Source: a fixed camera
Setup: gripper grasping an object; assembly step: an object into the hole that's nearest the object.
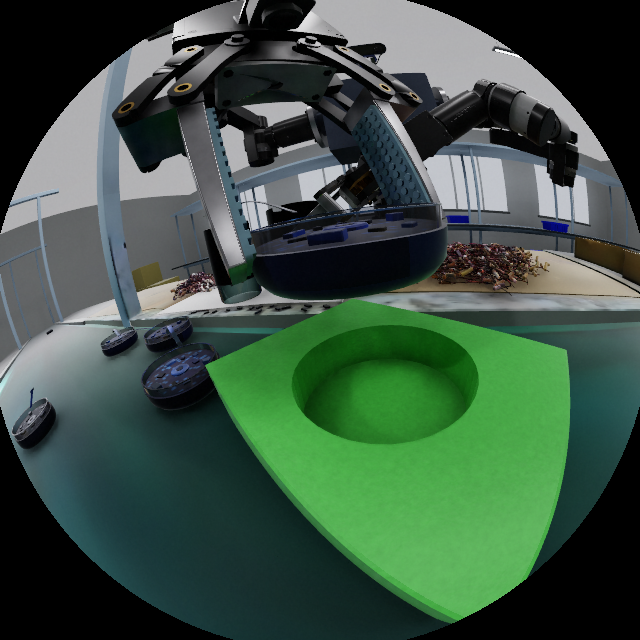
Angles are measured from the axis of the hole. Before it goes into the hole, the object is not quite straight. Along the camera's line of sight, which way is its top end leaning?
Toward the camera
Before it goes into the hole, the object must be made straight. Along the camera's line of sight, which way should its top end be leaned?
Away from the camera
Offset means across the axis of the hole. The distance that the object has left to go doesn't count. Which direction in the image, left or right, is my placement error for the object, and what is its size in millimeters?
Left, 9 mm
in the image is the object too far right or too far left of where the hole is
too far left
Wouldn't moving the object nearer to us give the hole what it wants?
Yes
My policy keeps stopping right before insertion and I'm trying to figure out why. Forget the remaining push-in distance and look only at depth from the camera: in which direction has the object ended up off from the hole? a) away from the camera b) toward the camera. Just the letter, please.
a
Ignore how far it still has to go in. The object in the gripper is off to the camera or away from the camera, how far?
Away from the camera, 12 mm.
